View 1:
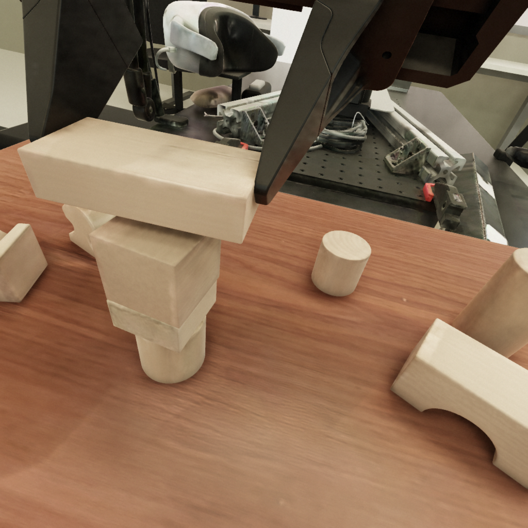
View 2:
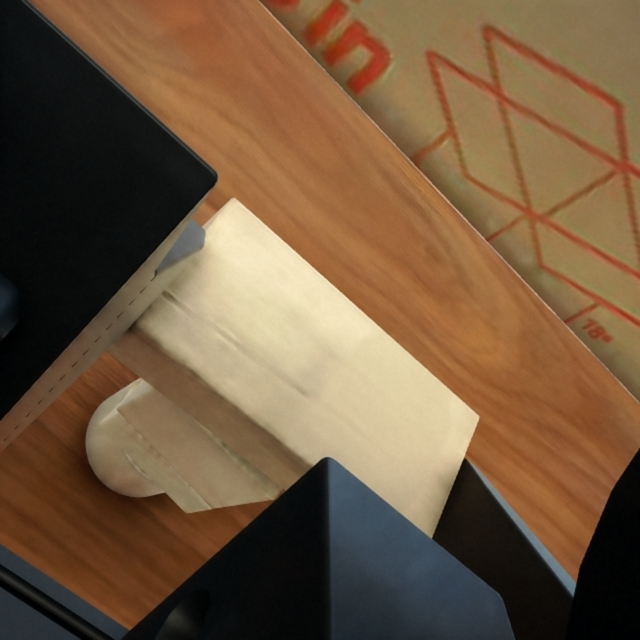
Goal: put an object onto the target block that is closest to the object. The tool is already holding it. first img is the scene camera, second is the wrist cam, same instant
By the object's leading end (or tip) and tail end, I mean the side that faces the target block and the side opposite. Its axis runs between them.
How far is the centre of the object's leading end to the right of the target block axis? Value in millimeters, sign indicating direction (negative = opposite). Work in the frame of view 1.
0.4

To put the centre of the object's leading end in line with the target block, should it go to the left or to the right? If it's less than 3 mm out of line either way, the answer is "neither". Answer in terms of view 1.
neither

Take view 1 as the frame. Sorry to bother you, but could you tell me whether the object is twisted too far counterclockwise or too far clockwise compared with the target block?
Counterclockwise

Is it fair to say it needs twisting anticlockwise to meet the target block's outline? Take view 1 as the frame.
No

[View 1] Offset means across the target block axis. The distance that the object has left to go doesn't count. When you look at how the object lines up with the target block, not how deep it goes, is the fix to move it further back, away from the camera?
No

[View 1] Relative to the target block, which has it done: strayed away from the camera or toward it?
away
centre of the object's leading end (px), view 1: (159, 196)
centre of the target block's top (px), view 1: (161, 224)
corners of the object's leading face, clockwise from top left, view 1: (35, 198), (97, 158), (263, 194), (241, 245)
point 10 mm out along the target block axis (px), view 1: (158, 196)
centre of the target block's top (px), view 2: (267, 388)
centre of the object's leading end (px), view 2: (286, 394)
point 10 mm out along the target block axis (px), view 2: (293, 377)
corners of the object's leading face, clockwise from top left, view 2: (198, 229), (431, 430), (374, 560), (103, 350)
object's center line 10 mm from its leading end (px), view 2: (316, 382)
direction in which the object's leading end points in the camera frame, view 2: [-0.53, 0.28, 0.80]
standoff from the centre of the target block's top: 8.4 mm
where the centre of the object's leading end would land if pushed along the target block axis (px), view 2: (264, 403)
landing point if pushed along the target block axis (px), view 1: (161, 219)
